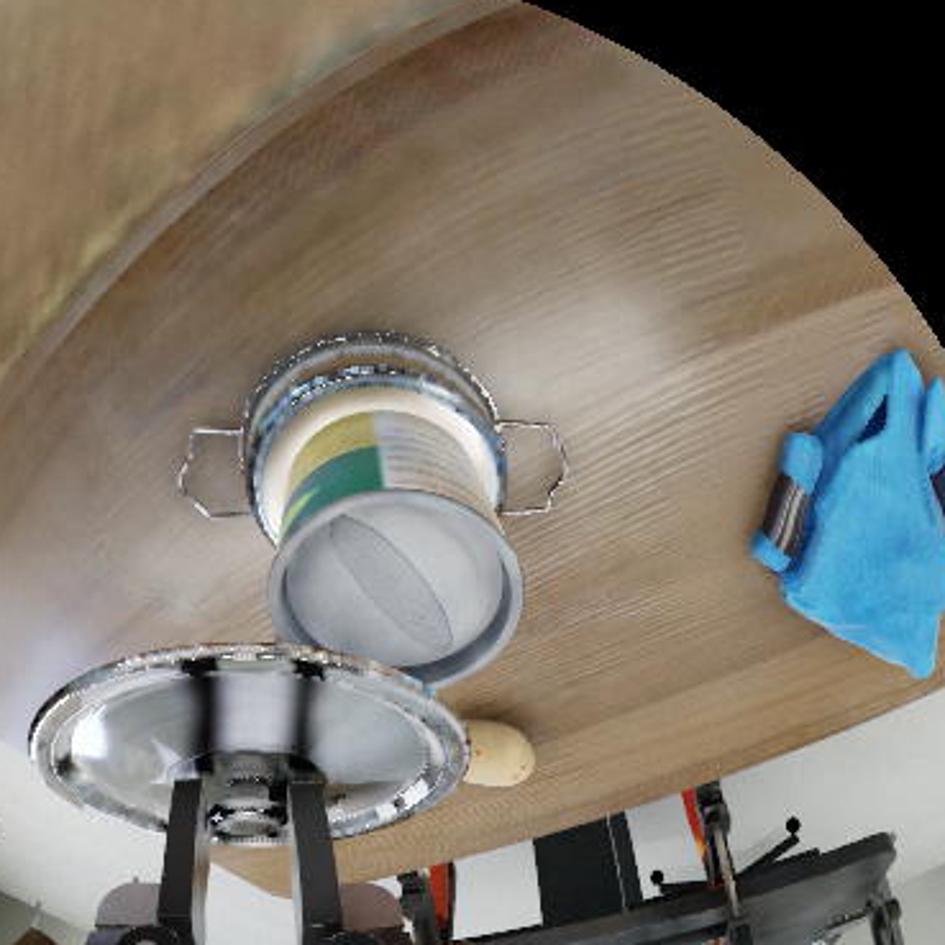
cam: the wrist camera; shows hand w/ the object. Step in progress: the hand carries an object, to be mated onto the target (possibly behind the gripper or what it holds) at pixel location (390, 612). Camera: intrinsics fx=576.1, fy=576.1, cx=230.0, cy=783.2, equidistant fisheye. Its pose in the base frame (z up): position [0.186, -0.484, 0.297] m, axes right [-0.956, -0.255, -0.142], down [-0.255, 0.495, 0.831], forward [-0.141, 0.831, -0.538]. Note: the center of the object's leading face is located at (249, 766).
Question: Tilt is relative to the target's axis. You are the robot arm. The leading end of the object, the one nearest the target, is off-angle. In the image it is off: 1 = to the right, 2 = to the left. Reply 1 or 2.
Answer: 2
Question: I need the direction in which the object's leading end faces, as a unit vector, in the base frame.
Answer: [0.15, -0.14, -0.98]
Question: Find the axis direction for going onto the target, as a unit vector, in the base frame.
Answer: [0.00, 0.00, -1.00]
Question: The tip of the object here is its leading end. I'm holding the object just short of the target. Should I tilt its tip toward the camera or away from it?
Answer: Away from the camera.
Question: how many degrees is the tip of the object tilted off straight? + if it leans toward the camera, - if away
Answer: +10.4°
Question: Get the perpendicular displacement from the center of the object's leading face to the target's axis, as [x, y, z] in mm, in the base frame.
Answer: [-25.2, -23.4, 0.0]
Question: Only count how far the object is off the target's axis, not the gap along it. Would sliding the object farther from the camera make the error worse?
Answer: Yes
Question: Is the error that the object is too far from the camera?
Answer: Yes
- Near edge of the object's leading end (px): (232, 658)
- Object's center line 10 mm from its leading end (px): (248, 808)
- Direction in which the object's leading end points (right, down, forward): [0.03, -0.92, 0.39]
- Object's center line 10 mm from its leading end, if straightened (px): (244, 804)
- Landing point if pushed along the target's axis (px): (268, 644)
